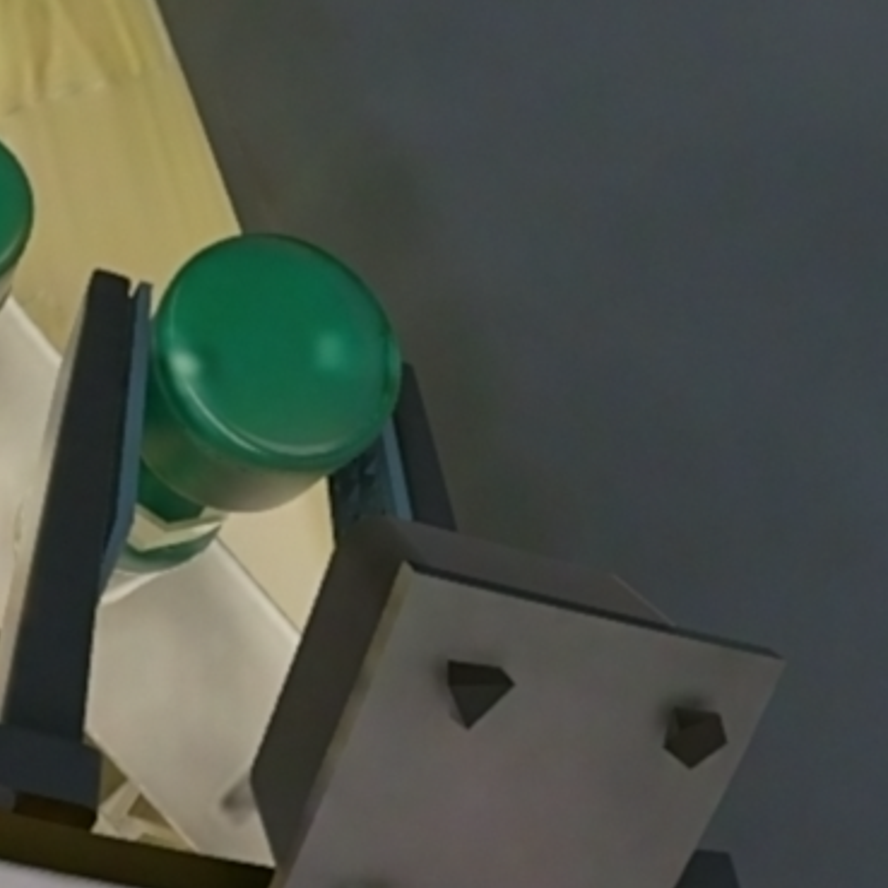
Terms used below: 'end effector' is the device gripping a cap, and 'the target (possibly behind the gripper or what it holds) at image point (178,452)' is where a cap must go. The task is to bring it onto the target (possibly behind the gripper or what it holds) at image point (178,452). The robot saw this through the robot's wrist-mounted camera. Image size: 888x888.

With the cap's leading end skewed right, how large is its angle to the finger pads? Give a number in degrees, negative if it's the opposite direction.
-1
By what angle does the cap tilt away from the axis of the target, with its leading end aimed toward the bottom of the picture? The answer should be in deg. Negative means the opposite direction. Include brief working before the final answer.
Leading end at (232, 404)
20 mm back along its center line: (279, 351)
If it were straight, that would be at (276, 363)
The difference has a component of 12.9 px toward the top of the picture
At about 7.0 px/mm, that's 12.9 / 7.0 = 1.8 mm
Its back end leans asin(1.8 / 20) = 5° that way, so its leading end points toward the bottom of the picture
=> 5
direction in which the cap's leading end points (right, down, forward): [-0.29, 0.38, 0.88]
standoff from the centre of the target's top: 31.0 mm
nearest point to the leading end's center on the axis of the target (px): (232, 404)
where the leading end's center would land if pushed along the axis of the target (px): (178, 452)
